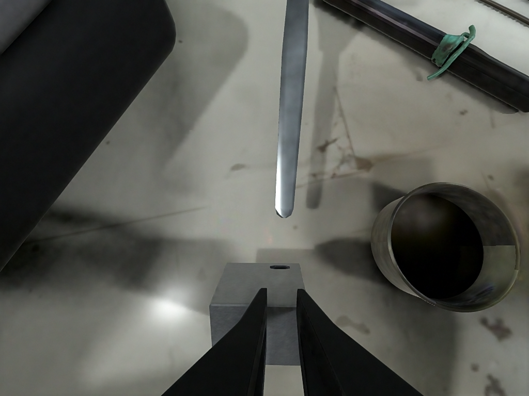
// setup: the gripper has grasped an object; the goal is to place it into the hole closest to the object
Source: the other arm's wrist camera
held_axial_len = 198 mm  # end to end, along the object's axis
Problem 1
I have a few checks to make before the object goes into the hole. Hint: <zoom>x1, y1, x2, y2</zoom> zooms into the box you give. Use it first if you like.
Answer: <zoom>200, 150, 350, 300</zoom>
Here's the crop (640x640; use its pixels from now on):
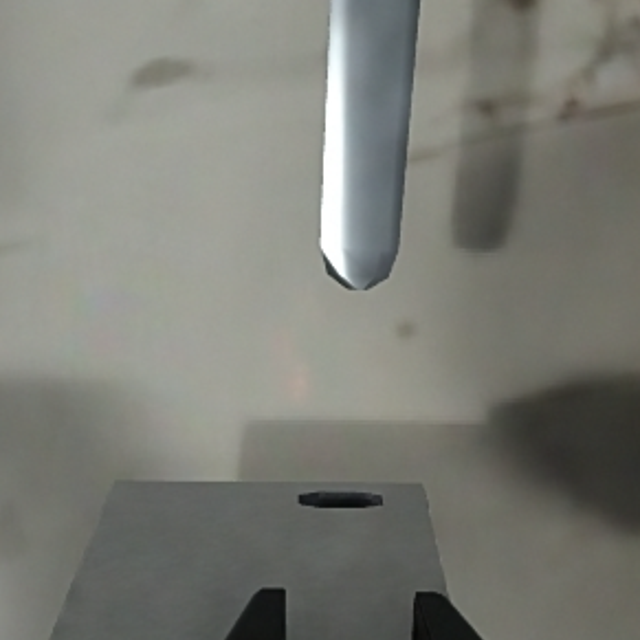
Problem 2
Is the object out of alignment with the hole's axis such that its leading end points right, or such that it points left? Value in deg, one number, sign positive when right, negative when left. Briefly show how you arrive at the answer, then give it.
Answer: Leading end at (356, 289)
30 mm back along its center line: (369, 81)
If it were straight, that would be at (358, 80)
The difference has a component of 11.6 px right
At about 7.13 px/mm, that's 11.6 / 7.13 = 1.6 mm
Its tail end leans asin(1.6 / 30) = 3° that way, so its leading end points left
Final answer: -3
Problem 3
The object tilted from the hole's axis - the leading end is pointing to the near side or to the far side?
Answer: Near side
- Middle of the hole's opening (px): (340, 499)
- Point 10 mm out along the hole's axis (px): (340, 438)
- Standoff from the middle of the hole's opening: 32.6 mm
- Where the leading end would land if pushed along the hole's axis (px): (354, 495)
